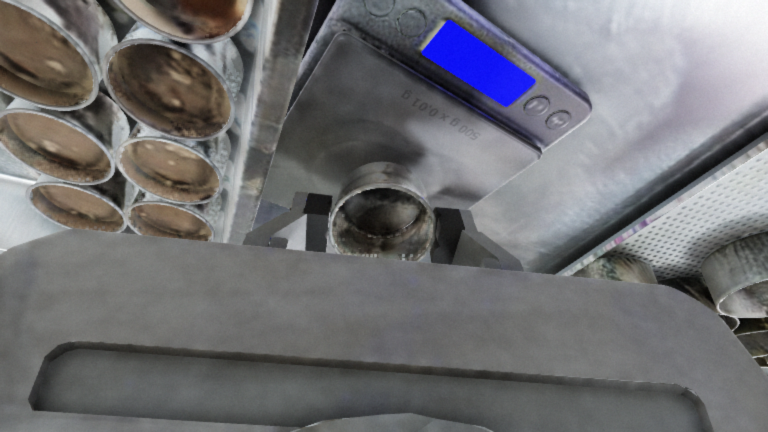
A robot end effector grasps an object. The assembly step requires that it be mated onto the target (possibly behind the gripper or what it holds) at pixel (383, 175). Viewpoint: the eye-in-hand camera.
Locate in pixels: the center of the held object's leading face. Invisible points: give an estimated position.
x=382, y=200
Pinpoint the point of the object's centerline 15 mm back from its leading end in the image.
x=382, y=219
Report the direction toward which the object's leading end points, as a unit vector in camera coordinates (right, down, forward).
[-0.01, -0.56, 0.83]
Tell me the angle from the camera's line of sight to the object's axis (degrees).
32
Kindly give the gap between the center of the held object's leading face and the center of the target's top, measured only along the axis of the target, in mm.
13.8
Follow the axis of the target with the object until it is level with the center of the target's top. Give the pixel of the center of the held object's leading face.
x=383, y=176
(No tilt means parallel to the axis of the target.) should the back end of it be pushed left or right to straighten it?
left
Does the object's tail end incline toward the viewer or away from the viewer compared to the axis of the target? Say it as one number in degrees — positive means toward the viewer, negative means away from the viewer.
+20
